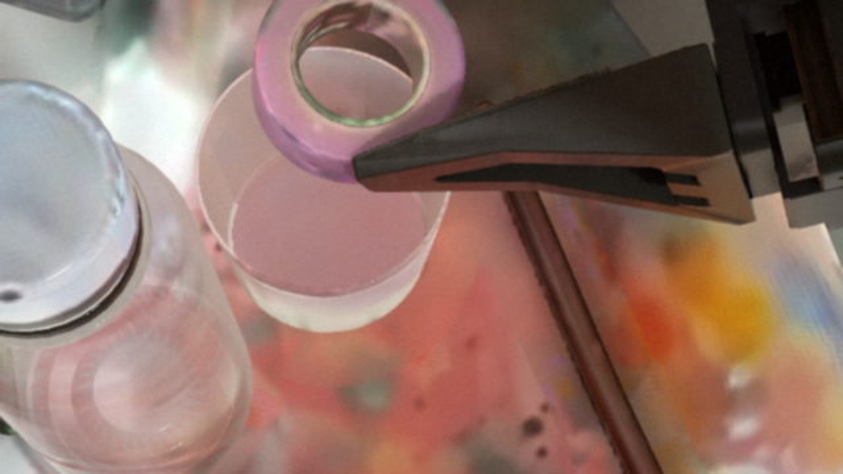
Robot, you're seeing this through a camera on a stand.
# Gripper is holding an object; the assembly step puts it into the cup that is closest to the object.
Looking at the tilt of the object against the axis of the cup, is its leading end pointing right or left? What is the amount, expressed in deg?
left, 5.6°
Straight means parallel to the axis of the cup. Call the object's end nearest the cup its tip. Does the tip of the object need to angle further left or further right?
Further right
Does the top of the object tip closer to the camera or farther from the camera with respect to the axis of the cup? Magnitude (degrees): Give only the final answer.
closer, 2.2°
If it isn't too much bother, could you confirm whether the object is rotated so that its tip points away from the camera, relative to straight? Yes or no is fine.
Yes
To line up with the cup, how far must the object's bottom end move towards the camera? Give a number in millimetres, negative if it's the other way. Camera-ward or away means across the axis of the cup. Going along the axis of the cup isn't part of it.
13.9
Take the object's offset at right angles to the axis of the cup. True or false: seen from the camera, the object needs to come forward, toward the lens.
True
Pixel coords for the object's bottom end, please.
(353, 86)
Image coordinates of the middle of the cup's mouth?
(324, 166)
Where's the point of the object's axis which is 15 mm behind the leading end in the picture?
(360, 62)
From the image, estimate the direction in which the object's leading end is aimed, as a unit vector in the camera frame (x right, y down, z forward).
[-0.13, 0.24, 0.96]
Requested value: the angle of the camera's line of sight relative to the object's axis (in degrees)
19.3°
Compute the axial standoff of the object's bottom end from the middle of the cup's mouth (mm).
10.4 mm
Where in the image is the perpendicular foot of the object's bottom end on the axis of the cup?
(322, 150)
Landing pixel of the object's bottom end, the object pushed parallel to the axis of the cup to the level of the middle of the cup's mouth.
(353, 103)
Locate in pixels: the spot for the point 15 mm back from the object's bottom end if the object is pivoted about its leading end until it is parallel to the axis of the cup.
(352, 60)
